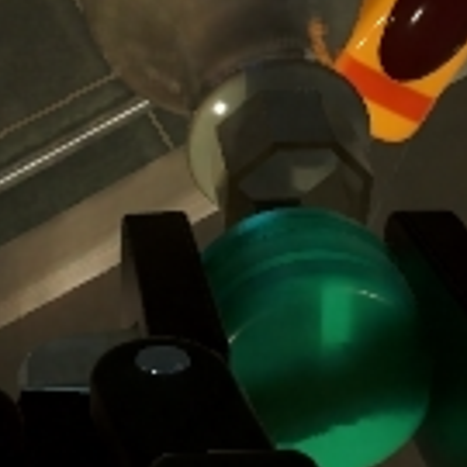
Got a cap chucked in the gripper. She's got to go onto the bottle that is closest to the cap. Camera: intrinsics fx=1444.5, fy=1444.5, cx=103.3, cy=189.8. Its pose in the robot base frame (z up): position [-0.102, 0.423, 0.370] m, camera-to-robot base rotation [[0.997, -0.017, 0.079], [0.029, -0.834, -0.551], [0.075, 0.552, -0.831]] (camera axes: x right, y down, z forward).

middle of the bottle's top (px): (298, 203)
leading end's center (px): (290, 306)
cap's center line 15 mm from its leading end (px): (314, 379)
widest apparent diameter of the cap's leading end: 229 px
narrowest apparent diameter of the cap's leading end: 193 px
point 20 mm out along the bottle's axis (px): (329, 295)
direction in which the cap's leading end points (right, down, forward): [-0.05, -0.44, 0.90]
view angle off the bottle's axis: 36°

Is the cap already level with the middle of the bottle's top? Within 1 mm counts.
no
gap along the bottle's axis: 29.6 mm
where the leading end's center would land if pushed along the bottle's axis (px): (248, 166)
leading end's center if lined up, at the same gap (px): (346, 345)

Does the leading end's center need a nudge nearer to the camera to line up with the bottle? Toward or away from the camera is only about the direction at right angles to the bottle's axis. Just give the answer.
no

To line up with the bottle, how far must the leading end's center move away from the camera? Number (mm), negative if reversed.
8.1

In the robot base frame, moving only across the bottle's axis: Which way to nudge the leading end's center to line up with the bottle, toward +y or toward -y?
-y

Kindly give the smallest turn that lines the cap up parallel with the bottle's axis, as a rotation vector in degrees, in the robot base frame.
[8, 2, 0]

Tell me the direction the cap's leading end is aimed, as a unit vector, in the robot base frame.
[0.03, -0.13, -0.99]

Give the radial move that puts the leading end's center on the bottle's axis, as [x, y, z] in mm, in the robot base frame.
[7.2, -6.0, 0.0]

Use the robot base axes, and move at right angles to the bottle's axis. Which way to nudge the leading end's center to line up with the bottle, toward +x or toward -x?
+x

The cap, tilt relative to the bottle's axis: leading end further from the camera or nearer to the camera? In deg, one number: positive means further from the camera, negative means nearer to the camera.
8

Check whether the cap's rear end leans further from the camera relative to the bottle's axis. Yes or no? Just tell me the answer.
no
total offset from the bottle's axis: 9.4 mm
